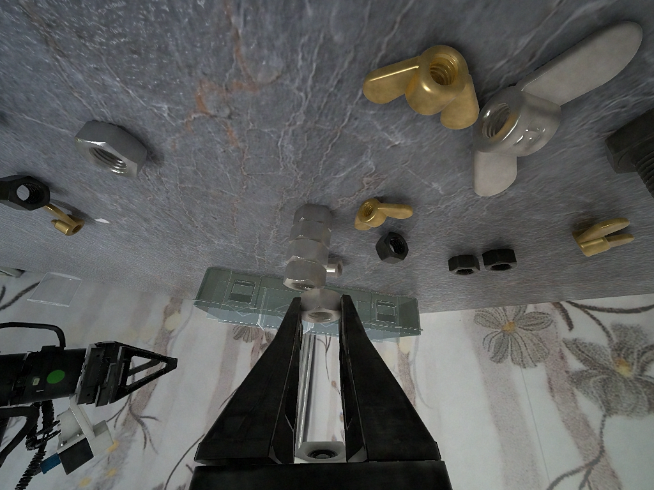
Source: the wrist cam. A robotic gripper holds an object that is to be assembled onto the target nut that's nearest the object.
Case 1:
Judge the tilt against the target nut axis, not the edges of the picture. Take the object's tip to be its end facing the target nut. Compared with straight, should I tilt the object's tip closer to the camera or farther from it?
Closer to the camera.
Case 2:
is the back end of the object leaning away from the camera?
no
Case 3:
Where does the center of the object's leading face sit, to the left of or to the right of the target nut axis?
right
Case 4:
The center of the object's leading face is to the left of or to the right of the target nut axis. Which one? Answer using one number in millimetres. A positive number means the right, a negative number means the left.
+11.0
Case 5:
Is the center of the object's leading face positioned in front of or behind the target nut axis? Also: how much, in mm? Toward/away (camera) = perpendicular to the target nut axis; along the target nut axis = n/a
Unclear from this view: probably between 1.0 mm in front and 10.0 mm behind. A closer look or another angle would help.
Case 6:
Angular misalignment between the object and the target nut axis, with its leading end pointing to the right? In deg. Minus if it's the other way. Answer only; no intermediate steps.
-6
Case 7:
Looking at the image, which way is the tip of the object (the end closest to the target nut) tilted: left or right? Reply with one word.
left
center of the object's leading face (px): (320, 296)
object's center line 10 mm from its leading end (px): (320, 312)
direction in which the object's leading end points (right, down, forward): [-0.02, -0.80, 0.60]
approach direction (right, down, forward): [0.10, -0.90, 0.43]
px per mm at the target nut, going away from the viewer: 0.4
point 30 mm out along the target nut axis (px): (295, 339)
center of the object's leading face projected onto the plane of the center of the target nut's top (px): (320, 290)
